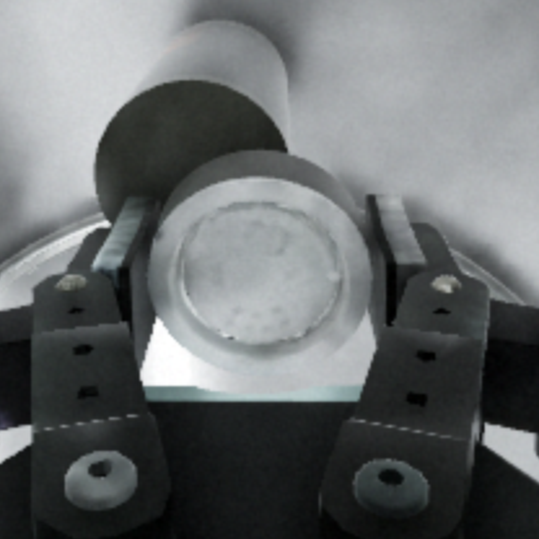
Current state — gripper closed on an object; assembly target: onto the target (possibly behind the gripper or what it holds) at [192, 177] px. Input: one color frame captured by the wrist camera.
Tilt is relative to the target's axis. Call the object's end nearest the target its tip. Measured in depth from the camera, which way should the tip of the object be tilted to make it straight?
Away from the camera

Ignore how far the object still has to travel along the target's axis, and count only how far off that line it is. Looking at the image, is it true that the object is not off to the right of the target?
No

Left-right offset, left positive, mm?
-15.2 mm

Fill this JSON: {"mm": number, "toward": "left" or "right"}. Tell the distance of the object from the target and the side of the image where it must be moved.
{"mm": 15.2, "toward": "left"}

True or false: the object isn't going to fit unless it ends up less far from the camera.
True

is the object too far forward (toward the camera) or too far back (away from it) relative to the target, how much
too far back, 8.9 mm

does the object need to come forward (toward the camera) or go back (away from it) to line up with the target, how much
forward, 8.9 mm
